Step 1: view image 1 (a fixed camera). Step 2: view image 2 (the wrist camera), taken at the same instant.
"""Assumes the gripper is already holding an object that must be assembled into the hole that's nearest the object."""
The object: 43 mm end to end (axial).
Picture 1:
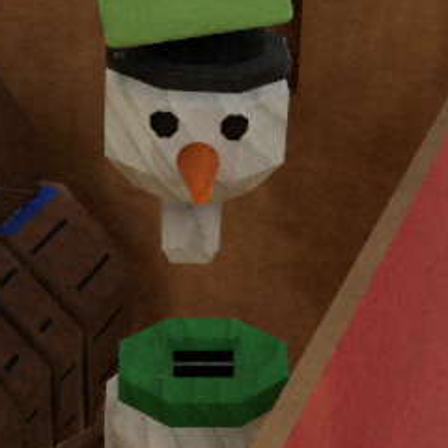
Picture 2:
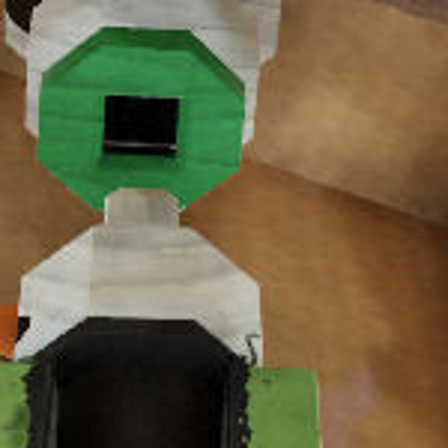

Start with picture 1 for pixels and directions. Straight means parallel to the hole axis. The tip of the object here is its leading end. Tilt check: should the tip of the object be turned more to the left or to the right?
right
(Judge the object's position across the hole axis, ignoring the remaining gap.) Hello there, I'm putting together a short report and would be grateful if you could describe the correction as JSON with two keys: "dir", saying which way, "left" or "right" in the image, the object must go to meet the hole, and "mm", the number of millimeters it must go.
{"dir": "right", "mm": 2.5}
